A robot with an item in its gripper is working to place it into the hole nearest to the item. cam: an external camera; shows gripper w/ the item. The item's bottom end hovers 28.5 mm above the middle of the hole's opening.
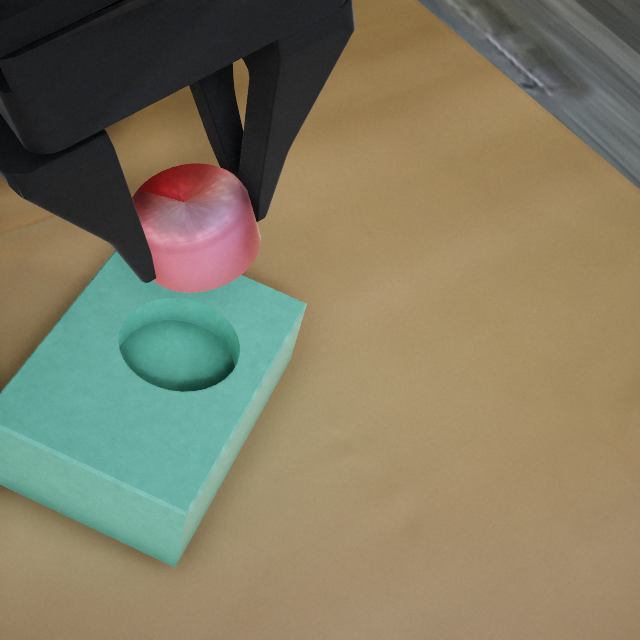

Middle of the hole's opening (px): [180, 343]
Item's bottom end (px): [201, 247]
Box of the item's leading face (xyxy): [142, 205, 260, 292]
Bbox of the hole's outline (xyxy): [118, 298, 239, 391]
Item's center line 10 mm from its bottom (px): [192, 221]
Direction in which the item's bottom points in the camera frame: [0.15, 0.62, 0.77]
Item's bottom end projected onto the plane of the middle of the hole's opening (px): [189, 315]
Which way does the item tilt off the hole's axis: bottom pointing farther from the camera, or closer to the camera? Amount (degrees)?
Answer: 3° farther
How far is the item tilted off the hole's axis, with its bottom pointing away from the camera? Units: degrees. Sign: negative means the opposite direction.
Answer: 3
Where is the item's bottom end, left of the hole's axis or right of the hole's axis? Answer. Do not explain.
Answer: Right
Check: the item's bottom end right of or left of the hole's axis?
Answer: Right
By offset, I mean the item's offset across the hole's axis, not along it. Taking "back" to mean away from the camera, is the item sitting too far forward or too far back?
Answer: too far back
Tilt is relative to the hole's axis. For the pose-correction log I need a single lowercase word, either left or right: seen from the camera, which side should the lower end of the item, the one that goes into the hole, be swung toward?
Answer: left
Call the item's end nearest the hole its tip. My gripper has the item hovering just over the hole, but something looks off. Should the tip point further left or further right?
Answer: Further left.
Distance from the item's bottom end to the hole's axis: 10.8 mm
